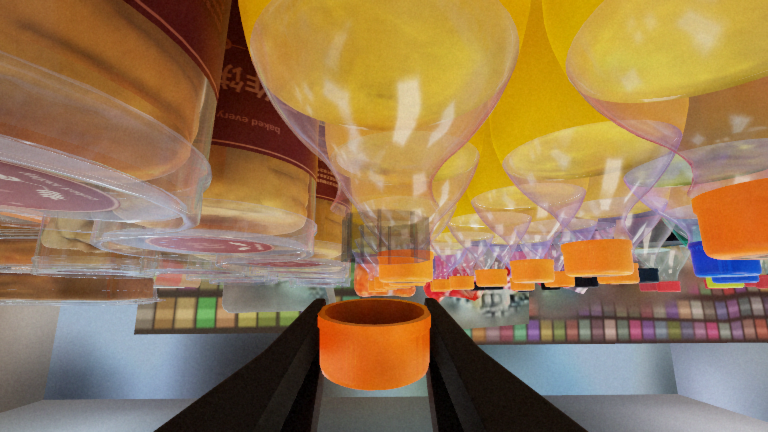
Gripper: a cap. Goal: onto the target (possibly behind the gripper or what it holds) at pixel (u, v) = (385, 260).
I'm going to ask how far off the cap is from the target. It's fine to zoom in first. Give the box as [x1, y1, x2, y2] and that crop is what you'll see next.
[280, 252, 460, 432]
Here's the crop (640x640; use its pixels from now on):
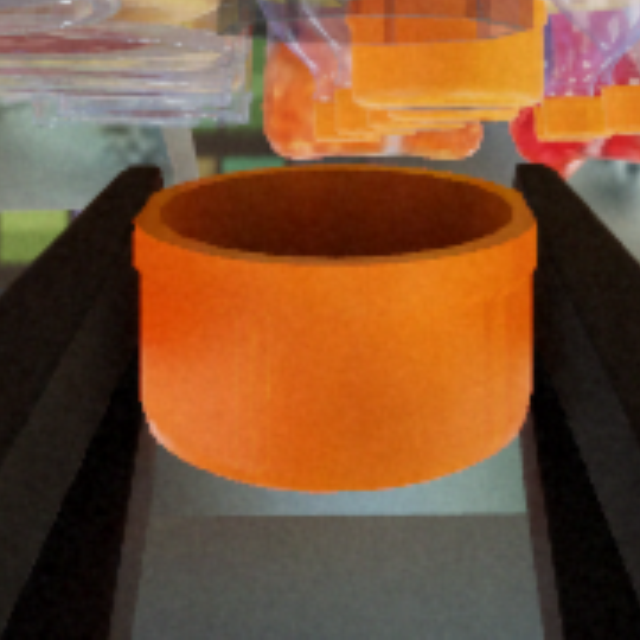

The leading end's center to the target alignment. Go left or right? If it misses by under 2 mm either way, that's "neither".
right

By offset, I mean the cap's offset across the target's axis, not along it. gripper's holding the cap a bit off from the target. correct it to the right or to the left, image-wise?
to the right

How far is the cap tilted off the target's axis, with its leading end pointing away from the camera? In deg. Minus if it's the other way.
-12

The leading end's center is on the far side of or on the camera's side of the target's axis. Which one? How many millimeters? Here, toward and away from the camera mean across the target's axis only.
Hard to tell from this view: probably between 8.0 mm to the camera's side and 5.0 mm to the far side. I'd look again from closer, or from another side.

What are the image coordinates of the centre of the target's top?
(373, 31)

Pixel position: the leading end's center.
(337, 207)

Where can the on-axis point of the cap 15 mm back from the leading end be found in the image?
(336, 399)

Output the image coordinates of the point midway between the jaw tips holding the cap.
(339, 218)

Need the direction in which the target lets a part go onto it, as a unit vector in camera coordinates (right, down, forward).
[0.00, -0.98, 0.22]

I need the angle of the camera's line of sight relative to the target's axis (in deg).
84°

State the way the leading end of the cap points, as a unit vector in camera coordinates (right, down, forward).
[0.00, -1.00, 0.01]

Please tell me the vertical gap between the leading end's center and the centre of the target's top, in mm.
14.0 mm

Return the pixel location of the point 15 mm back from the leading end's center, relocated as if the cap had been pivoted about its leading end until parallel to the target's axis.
(336, 411)

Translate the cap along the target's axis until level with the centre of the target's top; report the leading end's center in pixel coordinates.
(337, 28)
